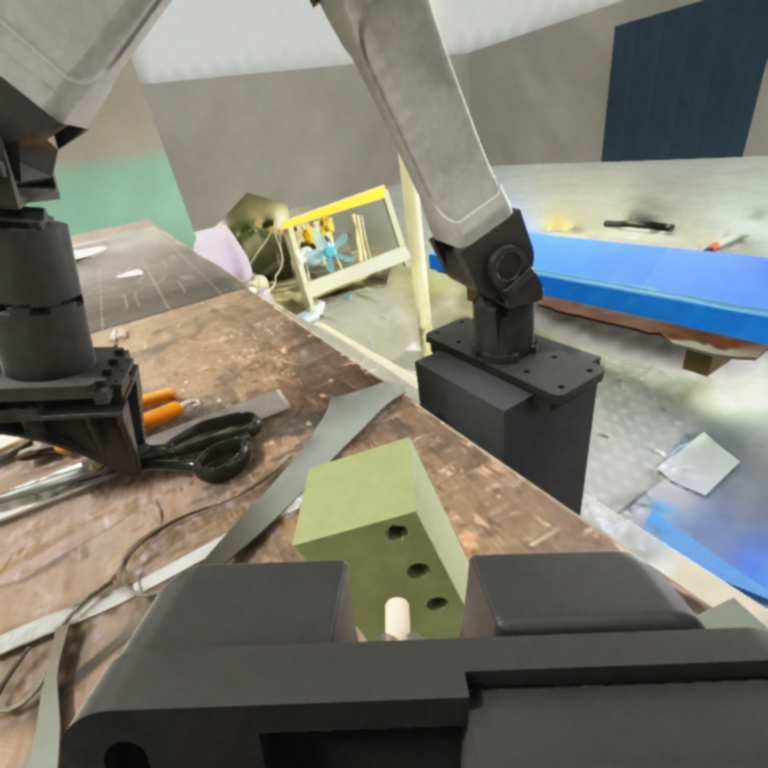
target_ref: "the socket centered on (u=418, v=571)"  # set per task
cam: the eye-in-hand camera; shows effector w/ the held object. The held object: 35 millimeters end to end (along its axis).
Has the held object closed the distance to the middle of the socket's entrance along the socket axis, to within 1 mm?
No

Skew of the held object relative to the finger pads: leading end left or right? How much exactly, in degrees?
Right, 2 degrees
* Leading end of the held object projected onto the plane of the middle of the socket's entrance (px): (396, 562)
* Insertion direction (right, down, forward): [0.00, -0.51, 0.86]

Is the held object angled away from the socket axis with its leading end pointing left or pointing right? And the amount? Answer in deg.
Right, 1 degree
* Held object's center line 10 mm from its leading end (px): (397, 631)
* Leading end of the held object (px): (397, 600)
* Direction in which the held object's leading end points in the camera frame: [0.00, -0.69, 0.73]
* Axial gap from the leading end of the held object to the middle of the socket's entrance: 15.1 mm

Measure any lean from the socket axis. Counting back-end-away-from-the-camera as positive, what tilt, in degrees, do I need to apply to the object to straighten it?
-13 degrees
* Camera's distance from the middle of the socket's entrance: 18.1 cm

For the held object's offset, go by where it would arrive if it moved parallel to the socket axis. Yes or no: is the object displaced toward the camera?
Yes

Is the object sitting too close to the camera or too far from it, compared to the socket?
Too close
